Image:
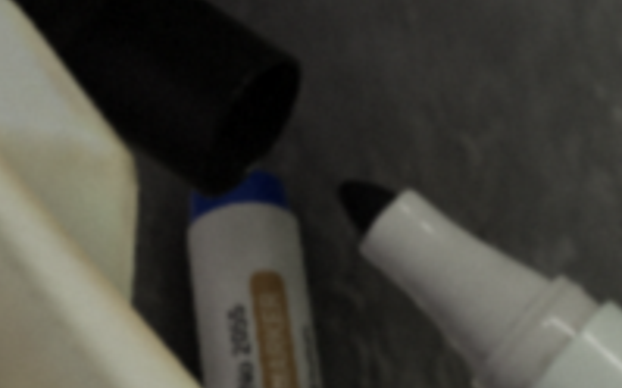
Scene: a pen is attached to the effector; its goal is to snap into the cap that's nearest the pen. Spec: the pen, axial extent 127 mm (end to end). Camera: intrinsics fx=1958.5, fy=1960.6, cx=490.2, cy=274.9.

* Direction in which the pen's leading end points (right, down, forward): [-0.77, -0.63, 0.11]
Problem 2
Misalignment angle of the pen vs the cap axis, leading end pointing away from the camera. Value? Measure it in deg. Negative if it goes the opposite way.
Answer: -7
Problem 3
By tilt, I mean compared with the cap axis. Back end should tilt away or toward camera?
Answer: toward
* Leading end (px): [341, 183]
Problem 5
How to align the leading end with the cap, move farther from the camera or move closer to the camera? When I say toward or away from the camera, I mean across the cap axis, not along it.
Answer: Closer
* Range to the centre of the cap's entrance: 16.6 cm
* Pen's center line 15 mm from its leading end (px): [477, 296]
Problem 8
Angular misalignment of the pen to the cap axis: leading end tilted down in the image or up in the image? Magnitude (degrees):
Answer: 6° up
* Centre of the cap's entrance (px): [251, 128]
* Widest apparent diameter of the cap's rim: 146 px
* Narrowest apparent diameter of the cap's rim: 53 px
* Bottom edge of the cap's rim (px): [211, 190]
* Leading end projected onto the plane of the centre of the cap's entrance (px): [263, 132]
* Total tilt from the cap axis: 9°
